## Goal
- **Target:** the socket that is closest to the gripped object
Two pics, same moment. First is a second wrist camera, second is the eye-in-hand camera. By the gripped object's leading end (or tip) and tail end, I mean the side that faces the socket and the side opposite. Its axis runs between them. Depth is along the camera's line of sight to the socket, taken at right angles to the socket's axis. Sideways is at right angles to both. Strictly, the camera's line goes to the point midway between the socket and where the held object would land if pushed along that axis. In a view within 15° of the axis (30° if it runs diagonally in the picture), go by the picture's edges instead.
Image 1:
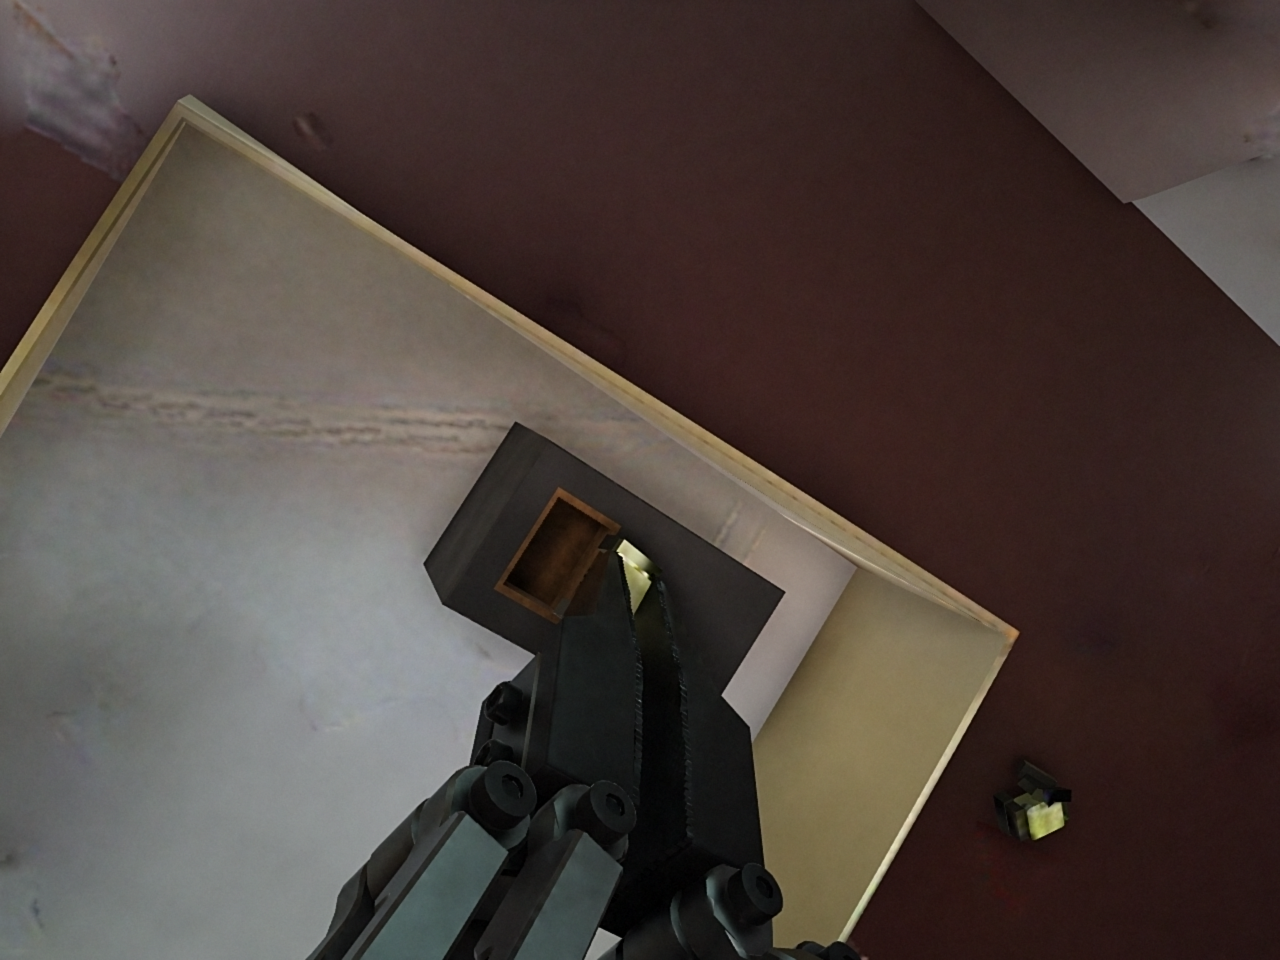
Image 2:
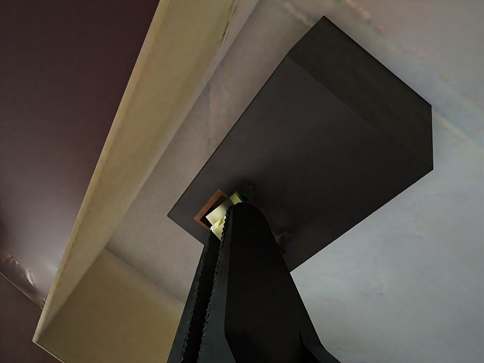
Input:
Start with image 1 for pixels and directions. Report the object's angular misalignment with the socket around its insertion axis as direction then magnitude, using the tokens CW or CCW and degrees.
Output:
CW 7

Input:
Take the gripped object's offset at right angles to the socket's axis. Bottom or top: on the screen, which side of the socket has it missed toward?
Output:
bottom

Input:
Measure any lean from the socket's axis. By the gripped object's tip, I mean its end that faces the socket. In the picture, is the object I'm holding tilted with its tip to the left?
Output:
Yes

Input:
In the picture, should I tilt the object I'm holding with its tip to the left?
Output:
No

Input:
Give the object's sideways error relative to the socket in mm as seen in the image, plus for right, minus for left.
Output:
+6.7 mm

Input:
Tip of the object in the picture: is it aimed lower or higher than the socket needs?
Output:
lower

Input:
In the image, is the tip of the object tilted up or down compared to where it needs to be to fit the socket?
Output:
down
